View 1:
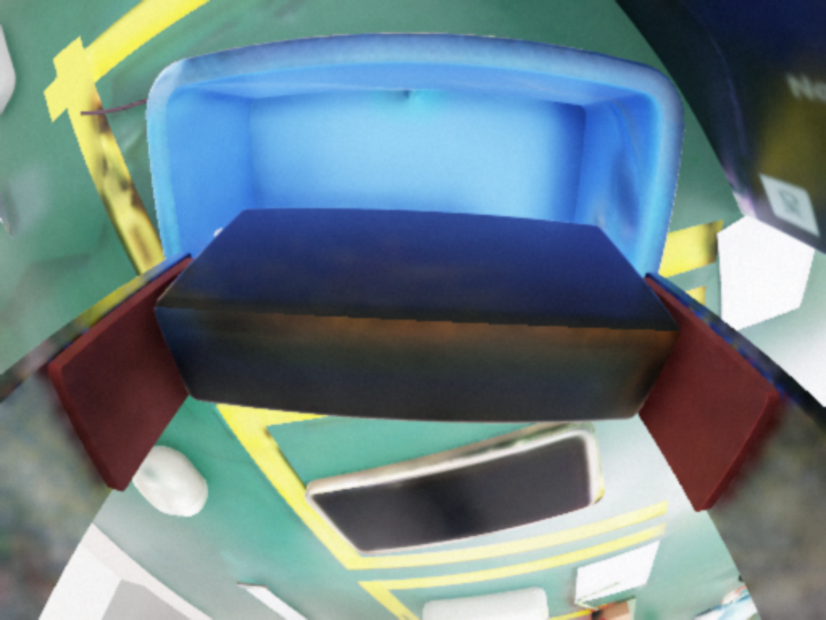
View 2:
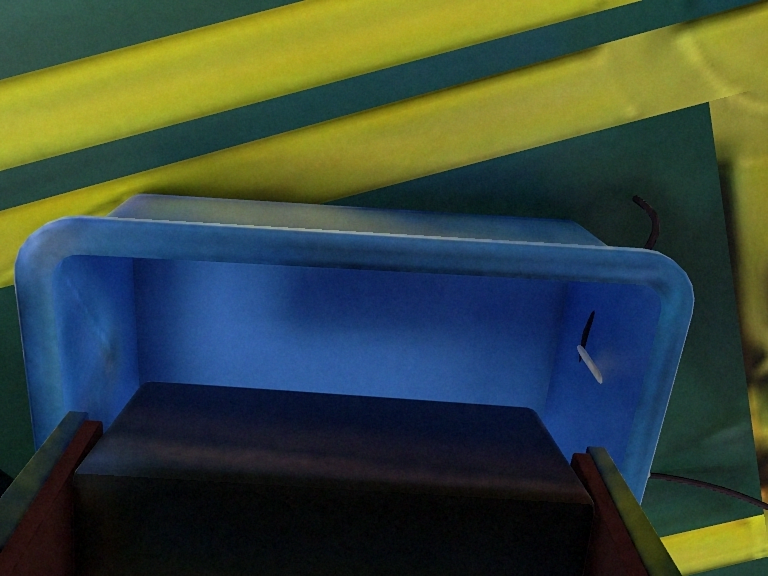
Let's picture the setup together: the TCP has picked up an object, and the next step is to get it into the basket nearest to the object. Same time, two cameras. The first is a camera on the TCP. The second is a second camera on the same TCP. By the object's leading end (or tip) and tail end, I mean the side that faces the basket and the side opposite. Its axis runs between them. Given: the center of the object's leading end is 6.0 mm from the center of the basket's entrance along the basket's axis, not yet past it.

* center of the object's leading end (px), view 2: (338, 439)
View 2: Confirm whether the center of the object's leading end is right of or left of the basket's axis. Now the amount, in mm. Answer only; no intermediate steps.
4.2 mm left
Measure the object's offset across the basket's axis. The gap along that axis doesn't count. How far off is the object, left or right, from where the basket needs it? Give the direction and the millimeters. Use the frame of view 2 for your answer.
4.2 mm left
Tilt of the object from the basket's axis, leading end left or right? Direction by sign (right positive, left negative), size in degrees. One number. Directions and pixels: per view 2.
0.7
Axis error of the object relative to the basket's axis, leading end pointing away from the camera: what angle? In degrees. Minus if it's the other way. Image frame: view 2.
8.8
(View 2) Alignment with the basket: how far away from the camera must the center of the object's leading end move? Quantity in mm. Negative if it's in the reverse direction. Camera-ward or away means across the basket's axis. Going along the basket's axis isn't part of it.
4.0
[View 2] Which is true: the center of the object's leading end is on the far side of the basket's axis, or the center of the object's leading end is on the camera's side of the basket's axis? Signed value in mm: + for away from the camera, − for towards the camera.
-4.0
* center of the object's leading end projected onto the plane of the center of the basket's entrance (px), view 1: (420, 245)
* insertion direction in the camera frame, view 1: [0.05, -0.45, 0.89]
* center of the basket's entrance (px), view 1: (403, 231)
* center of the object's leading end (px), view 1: (419, 252)
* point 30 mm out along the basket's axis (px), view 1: (390, 275)
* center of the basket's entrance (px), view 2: (357, 438)
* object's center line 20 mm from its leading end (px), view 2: (337, 483)
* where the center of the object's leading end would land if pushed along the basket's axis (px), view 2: (338, 424)
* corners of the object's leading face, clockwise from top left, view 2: (142, 377), (535, 405), (520, 496), (141, 473)
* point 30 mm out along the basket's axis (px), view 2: (361, 525)
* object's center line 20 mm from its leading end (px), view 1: (418, 299)
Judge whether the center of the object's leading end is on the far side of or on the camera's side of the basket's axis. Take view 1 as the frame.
far side
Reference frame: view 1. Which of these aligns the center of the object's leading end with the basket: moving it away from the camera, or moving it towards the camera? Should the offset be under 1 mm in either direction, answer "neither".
towards
